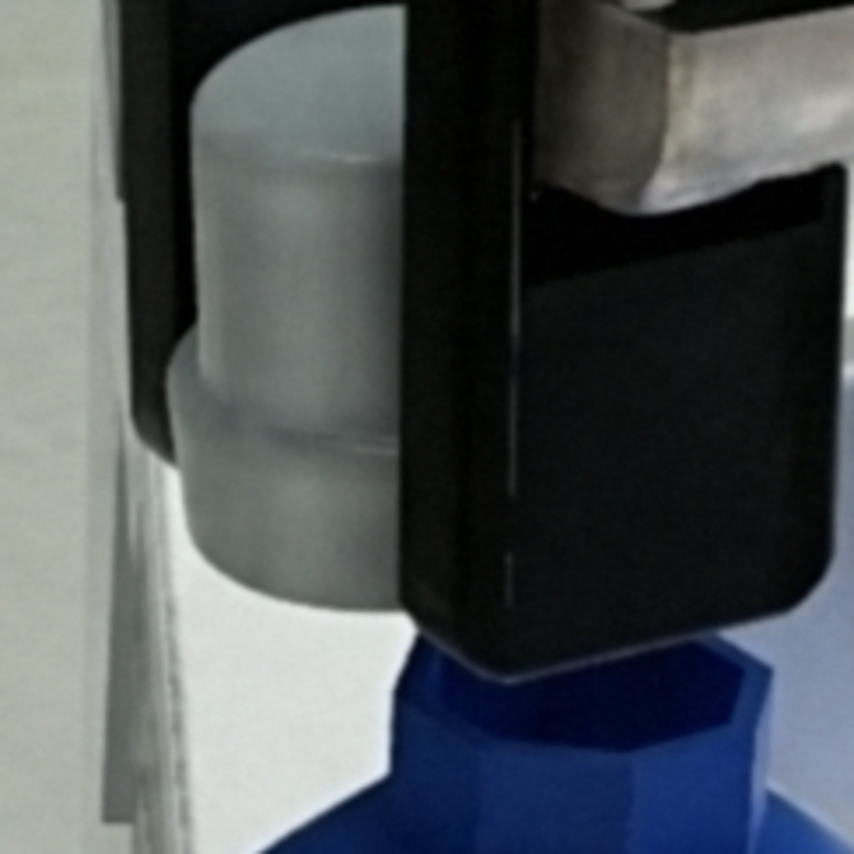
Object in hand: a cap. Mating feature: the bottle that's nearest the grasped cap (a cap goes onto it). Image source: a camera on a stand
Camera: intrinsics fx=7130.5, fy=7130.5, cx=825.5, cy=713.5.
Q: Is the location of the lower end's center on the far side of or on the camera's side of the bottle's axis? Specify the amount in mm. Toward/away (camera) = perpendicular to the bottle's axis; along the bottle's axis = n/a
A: 7.0 mm to the far side
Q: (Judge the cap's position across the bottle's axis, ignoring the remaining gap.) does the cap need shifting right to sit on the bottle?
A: yes
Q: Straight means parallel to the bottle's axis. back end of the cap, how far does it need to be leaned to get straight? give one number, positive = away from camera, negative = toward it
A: +5°
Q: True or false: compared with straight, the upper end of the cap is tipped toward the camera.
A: True
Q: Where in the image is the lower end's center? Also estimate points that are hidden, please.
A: (430, 501)
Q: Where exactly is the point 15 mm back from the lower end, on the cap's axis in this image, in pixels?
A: (402, 236)
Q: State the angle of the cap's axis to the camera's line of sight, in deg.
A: 62
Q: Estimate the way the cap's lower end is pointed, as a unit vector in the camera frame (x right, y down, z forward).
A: [0.07, 0.86, 0.50]
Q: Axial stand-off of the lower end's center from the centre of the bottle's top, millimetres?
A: 6.3 mm
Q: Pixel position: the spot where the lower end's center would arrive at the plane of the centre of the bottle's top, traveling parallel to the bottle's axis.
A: (426, 614)
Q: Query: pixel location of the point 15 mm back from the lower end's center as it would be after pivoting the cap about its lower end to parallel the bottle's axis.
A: (440, 226)
